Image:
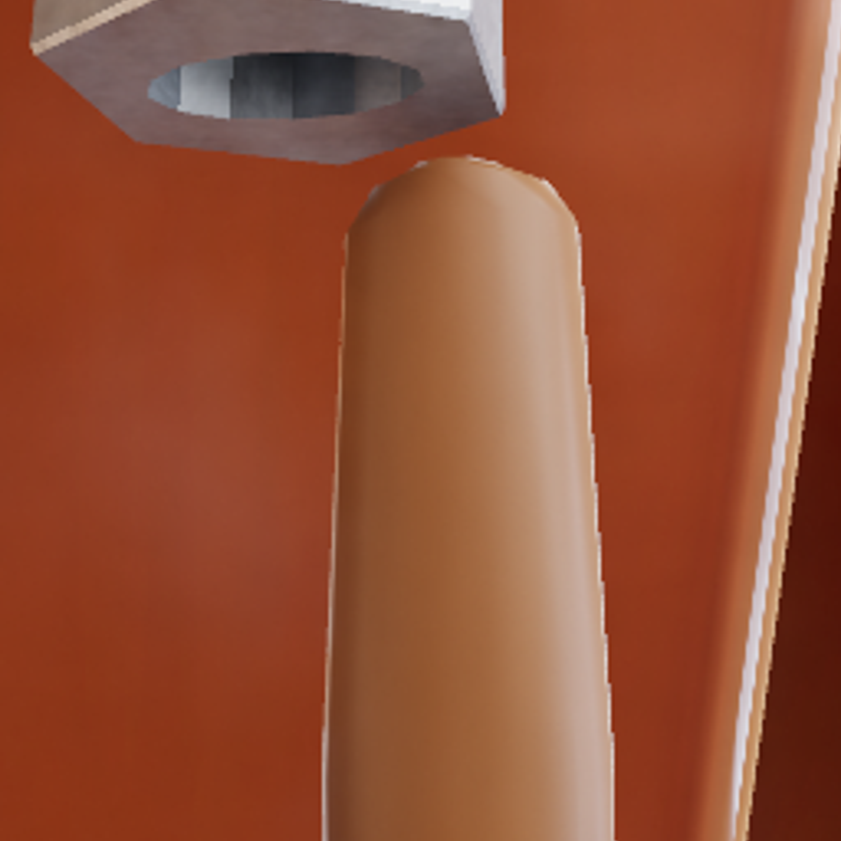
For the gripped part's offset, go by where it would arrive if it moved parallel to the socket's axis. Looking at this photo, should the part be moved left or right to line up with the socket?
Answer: It should be moved left.
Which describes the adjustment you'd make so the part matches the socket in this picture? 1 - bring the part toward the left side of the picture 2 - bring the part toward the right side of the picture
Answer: 1
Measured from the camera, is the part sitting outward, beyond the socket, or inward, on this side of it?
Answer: Outward
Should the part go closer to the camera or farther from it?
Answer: Closer
